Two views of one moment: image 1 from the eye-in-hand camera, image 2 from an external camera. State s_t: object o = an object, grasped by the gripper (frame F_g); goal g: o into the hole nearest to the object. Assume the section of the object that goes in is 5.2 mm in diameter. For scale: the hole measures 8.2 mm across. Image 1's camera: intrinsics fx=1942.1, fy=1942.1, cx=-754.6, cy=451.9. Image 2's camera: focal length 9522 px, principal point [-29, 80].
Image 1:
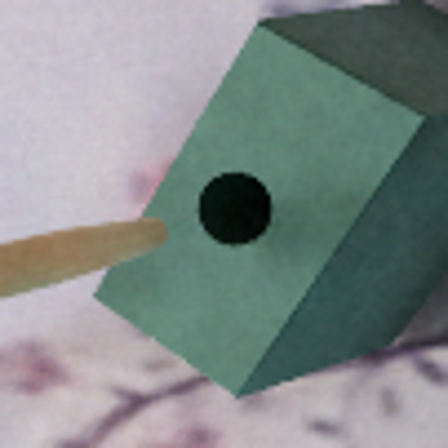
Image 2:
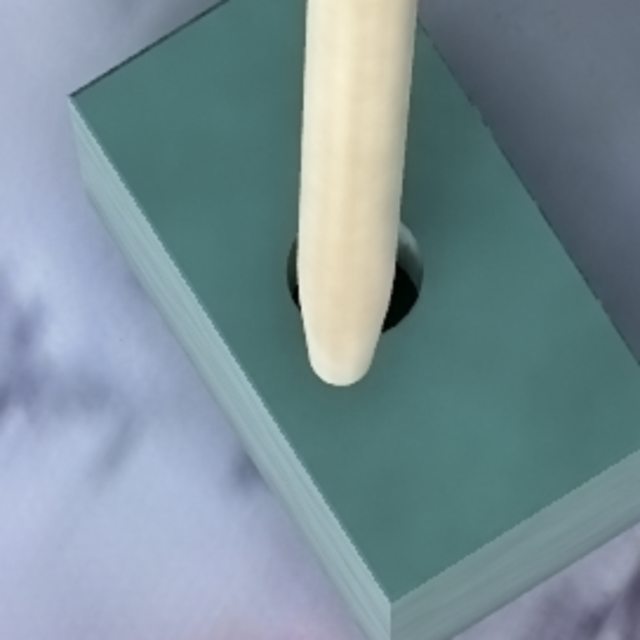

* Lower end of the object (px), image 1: [154, 232]
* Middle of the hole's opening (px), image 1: [234, 209]
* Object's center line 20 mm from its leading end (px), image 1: [67, 254]
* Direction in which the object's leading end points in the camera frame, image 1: [0.75, -0.19, 0.63]
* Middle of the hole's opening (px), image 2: [354, 271]
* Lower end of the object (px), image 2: [340, 358]
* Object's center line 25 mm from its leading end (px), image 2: [346, 262]
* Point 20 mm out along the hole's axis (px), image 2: [354, 216]
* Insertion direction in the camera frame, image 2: [0.04, 0.18, 0.98]
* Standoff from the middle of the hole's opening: 6 mm
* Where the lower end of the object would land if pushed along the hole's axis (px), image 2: [340, 373]
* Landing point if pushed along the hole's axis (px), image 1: [181, 226]
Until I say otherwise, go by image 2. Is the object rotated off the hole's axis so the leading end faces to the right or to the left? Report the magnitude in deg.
1.0 degrees left
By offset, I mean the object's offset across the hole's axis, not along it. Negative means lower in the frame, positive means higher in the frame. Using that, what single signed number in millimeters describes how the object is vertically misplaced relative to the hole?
-6 mm
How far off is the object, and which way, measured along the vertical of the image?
6 mm toward the bottom
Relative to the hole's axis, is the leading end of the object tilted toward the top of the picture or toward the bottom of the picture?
Down
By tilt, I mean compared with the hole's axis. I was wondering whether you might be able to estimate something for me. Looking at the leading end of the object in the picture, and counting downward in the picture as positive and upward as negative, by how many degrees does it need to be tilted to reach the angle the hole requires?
-4.1°
